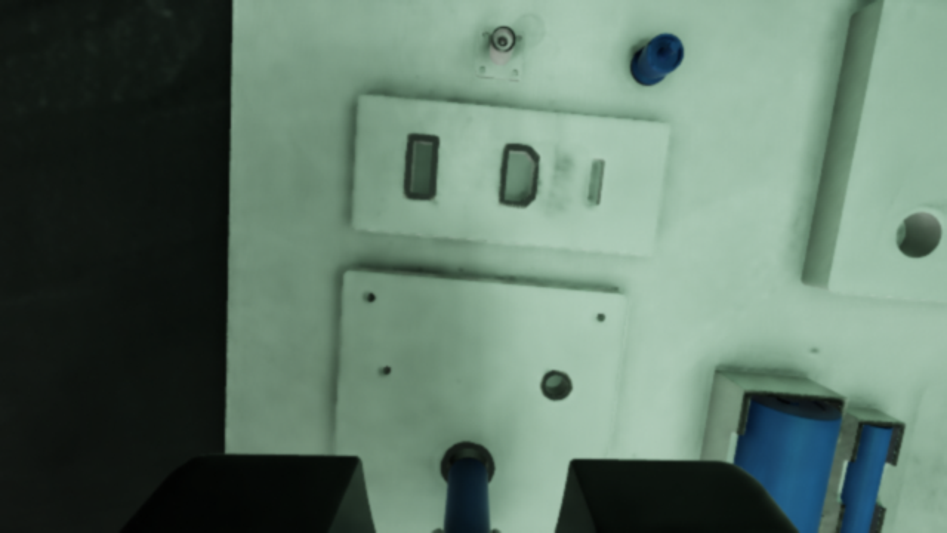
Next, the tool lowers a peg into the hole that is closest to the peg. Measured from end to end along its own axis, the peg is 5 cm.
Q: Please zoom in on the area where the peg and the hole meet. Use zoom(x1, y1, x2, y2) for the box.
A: zoom(400, 380, 550, 530)
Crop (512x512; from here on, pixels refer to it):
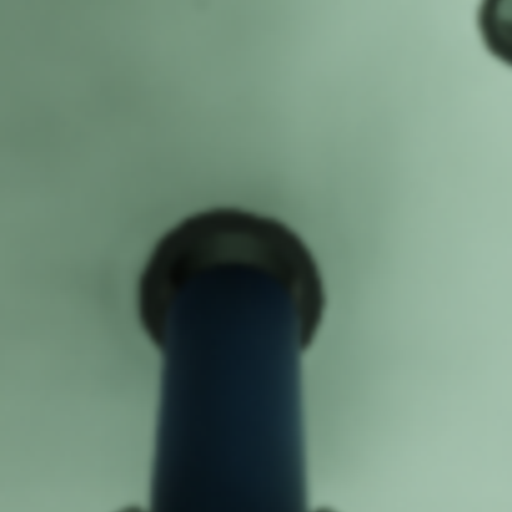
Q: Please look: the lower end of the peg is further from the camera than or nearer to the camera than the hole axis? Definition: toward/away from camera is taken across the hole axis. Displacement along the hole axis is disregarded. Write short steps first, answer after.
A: Leading end at (232, 322), hole at (231, 299)
Gap along the axis ≈ 1.7 mm
Pushed straight in, it lands at (232, 314)
Its miss has a component of 15.3 px further from the camera
Scale that way ≈ 7.8 px/mm
Offset = 15.3 / 7.8 = 2.0 mm
Final answer: further
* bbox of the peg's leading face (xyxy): [166, 259, 299, 385]
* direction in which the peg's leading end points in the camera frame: [0.00, -0.13, 0.99]
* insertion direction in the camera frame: [-0.01, -0.13, 0.99]
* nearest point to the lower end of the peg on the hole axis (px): (231, 307)
